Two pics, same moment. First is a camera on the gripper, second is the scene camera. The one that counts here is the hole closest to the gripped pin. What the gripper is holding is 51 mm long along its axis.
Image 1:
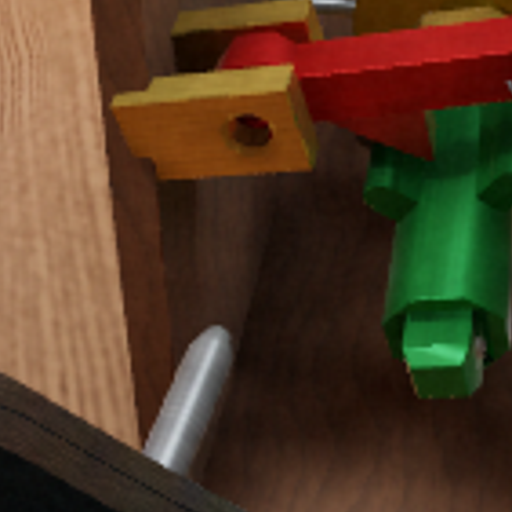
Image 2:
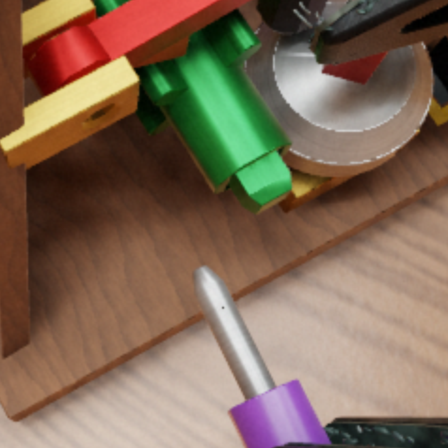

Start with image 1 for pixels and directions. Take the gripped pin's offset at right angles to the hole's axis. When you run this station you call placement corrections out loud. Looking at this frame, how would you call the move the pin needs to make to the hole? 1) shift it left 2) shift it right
1

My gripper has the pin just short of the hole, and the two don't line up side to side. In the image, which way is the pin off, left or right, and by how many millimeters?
Right, 3 mm

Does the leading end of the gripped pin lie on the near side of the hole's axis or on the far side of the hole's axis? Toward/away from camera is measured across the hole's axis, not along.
Far side

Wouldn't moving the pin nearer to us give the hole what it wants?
Yes

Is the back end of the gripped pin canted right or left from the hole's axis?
Left

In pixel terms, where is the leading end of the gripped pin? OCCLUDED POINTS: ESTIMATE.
(219, 332)

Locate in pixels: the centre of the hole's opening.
(249, 135)

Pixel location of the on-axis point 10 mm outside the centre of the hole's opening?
(235, 183)

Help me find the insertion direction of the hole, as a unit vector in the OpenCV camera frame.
[0.23, -0.60, 0.77]

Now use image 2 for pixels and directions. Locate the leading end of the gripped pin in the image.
(199, 268)

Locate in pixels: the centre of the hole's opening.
(102, 115)

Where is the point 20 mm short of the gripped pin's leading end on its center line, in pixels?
(248, 368)

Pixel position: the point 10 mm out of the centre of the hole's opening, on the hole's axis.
(128, 160)

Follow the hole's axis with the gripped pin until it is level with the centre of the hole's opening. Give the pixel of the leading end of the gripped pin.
(108, 119)

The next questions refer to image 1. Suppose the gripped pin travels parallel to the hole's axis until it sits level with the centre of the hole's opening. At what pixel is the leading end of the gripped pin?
(266, 156)
